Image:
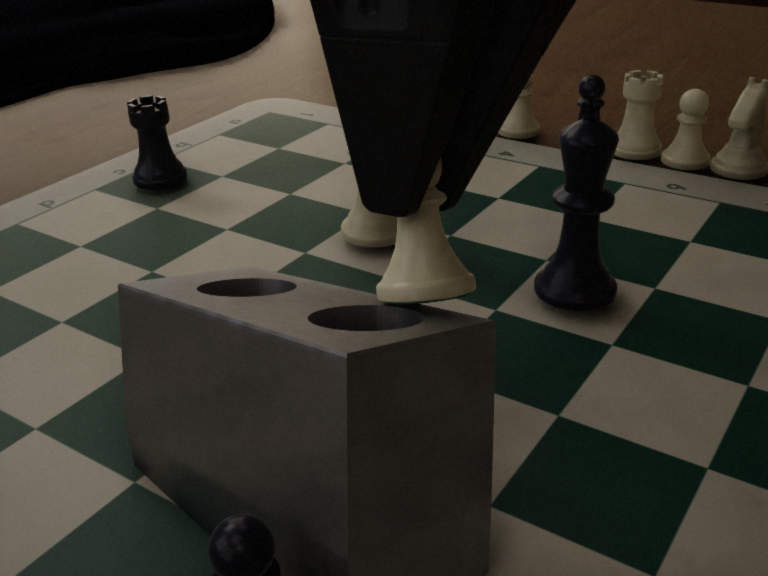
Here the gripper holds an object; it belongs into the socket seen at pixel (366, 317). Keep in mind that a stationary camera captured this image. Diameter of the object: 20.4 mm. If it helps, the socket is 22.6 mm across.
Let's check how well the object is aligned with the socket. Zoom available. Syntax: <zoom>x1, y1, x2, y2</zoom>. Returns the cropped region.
<zoom>270, 160, 600, 490</zoom>
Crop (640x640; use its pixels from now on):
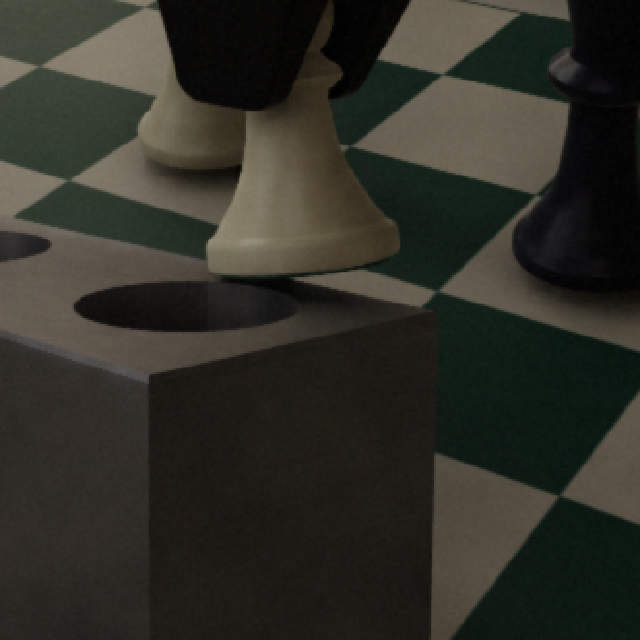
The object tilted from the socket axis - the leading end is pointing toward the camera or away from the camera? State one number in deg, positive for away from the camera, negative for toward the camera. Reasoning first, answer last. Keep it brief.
Leading end at (304, 265)
10 mm back along its center line: (294, 172)
If it were straight, that would be at (305, 172)
The difference has a component of 1.0 px away from the camera
At about 1.38 px/mm, that's 1.0 / 1.38 = 0.7 mm
Its tail end leans asin(0.7 / 10) = 4° that way, so its leading end points toward the camera
Final answer: -4
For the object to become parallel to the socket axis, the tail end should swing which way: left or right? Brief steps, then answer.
Leading end at (304, 265)
10 mm back along its center line: (294, 172)
If it were straight, that would be at (305, 172)
The difference has a component of 10.7 px left
At about 9.48 px/mm, that's 10.7 / 9.48 = 1.1 mm
Its tail end leans asin(1.1 / 10) = 6° that way, so its leading end points right
Final answer: Right
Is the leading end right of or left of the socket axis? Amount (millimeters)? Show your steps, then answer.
Leading end at (304, 265), socket at (186, 304)
Gap along the axis ≈ 1.7 mm
Pushed straight in, it lands at (304, 281)
Its miss has a component of 117.2 px right
Scale that way ≈ 9.69 px/mm
Offset = 117.2 / 9.69 = 12.1 mm
Final answer: 12.1 mm right
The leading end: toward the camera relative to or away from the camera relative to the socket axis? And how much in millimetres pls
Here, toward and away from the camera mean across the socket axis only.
11.8 mm away
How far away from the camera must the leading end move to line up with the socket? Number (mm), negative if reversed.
-11.8
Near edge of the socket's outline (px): (182, 331)
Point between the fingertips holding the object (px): (273, 102)
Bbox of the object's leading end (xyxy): [209, 250, 400, 281]
